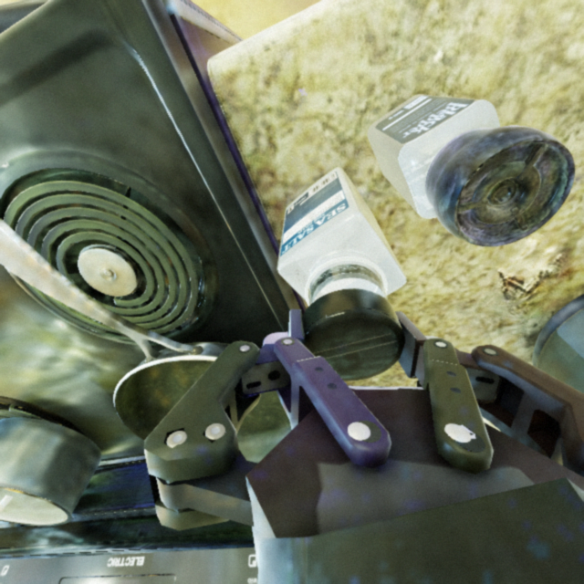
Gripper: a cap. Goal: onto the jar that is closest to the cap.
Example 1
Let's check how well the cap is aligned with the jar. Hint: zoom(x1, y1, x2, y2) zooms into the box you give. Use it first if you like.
zoom(290, 240, 450, 400)
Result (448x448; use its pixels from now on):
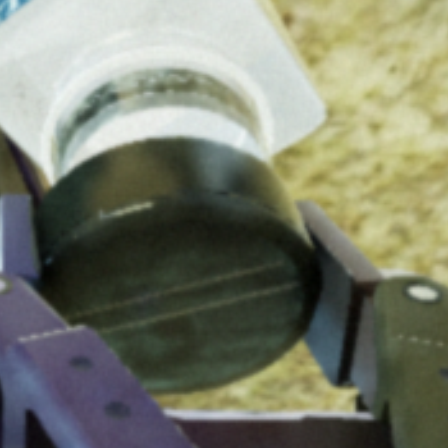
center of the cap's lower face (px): [160, 239]
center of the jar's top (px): [164, 190]
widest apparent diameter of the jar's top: 220 px
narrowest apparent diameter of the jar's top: 163 px
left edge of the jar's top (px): [58, 208]
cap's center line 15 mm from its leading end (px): [171, 294]
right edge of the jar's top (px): [275, 171]
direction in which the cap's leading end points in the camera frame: [0.02, -0.61, 0.80]
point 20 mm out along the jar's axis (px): [176, 253]
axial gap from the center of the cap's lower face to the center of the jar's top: 17.8 mm
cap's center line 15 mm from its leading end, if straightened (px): [170, 294]
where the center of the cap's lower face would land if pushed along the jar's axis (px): [150, 184]
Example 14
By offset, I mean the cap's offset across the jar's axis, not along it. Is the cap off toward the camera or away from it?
toward
